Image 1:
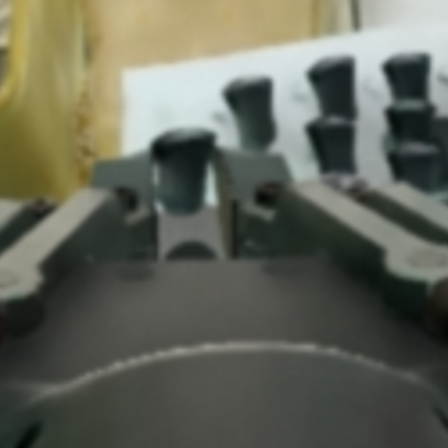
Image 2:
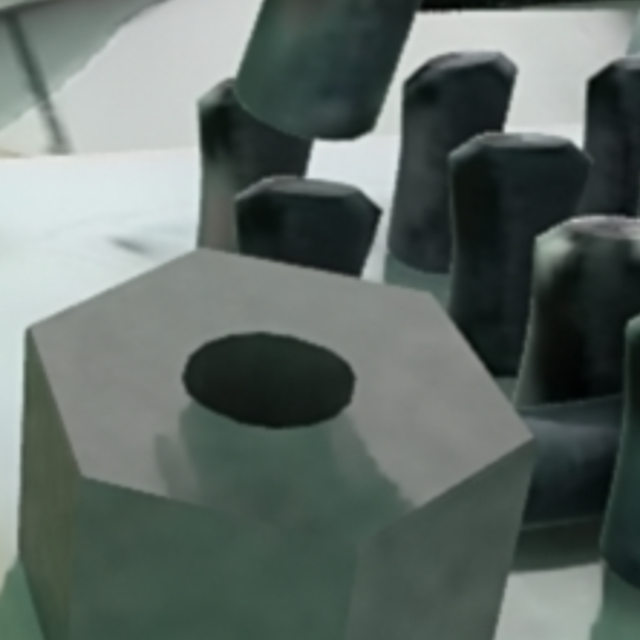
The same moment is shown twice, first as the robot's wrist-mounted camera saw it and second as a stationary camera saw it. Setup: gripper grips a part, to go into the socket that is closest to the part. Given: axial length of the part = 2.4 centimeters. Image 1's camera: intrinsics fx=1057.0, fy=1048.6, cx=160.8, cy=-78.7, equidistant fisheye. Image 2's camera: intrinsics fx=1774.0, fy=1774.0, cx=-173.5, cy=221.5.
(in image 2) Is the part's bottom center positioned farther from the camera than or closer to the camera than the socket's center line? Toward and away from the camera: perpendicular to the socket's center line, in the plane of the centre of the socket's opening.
farther
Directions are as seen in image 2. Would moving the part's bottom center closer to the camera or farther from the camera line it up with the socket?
closer
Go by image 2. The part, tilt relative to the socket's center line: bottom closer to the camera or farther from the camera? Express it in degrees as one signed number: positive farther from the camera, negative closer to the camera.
-4
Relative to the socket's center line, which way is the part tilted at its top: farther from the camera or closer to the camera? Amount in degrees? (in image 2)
farther, 4°
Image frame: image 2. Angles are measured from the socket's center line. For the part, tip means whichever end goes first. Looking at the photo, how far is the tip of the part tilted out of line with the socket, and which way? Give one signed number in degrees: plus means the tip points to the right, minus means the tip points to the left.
-12°
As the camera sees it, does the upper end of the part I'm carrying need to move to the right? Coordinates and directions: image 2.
No
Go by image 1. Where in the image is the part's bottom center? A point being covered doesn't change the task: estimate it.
(181, 197)
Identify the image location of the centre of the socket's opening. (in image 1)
(188, 264)
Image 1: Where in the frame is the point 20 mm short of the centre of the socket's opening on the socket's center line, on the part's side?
(171, 223)
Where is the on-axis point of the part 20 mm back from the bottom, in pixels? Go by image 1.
(183, 147)
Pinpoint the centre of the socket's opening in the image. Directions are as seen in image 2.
(268, 377)
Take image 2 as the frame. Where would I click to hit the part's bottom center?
(301, 110)
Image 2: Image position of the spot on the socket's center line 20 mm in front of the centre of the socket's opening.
(295, 159)
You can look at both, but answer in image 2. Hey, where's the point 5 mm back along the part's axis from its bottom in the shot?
(322, 52)
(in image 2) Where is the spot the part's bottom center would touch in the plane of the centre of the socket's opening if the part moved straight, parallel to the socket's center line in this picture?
(274, 330)
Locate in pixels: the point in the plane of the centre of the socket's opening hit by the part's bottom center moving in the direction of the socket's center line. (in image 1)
(198, 240)
